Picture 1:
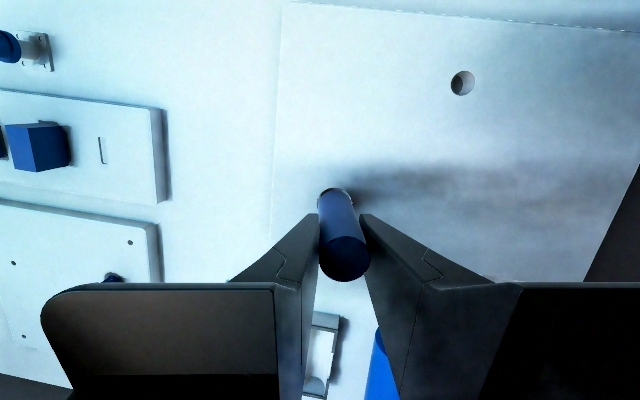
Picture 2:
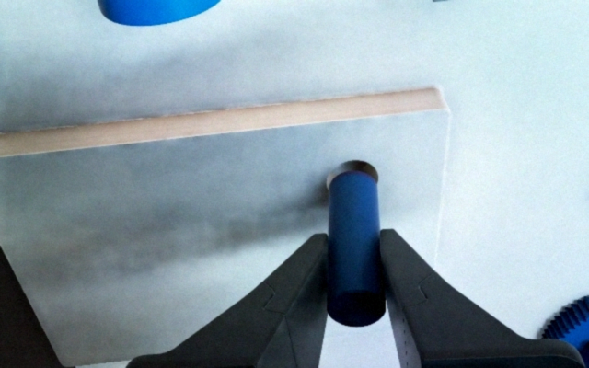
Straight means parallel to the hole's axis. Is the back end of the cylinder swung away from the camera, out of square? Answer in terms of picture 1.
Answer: No
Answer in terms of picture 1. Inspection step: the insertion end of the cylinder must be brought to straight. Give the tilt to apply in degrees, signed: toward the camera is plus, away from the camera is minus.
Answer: 2°
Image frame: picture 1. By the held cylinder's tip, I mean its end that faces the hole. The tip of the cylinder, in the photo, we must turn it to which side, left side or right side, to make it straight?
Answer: right
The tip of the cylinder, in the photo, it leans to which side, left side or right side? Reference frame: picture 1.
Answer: left
